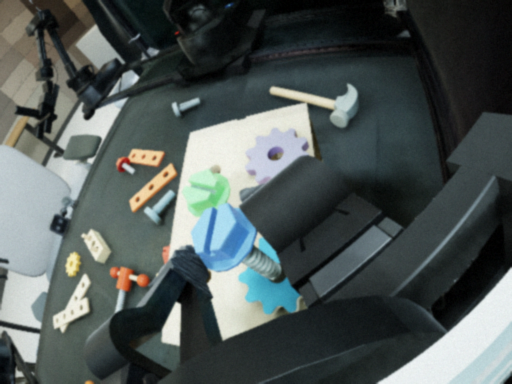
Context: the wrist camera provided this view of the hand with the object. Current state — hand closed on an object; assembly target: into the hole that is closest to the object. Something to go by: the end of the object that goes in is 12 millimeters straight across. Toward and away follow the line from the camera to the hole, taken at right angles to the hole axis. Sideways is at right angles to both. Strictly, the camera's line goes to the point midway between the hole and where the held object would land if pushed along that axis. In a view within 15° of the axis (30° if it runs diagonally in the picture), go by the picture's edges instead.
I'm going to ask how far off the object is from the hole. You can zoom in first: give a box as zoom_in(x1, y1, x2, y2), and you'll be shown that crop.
zoom_in(230, 230, 330, 330)
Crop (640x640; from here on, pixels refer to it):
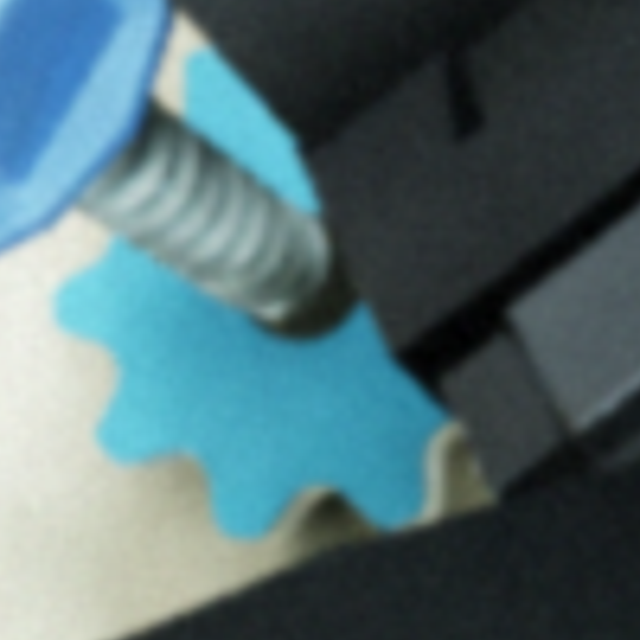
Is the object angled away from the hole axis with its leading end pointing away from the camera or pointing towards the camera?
Towards
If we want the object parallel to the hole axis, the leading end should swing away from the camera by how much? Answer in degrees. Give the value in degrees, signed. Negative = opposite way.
+15
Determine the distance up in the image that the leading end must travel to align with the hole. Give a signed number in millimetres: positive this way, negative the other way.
-0.1
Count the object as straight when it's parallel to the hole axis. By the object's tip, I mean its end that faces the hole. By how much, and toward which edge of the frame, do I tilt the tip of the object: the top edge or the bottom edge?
4° toward the top edge
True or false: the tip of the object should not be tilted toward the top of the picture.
False
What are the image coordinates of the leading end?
(283, 265)
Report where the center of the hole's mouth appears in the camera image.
(301, 275)
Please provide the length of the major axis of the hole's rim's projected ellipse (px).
133 px
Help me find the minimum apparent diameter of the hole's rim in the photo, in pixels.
125 px
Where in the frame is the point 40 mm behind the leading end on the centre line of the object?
(42, 95)
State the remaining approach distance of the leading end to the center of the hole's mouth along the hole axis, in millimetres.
5.7 mm
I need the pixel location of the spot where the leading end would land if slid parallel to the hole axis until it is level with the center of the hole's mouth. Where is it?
(300, 274)
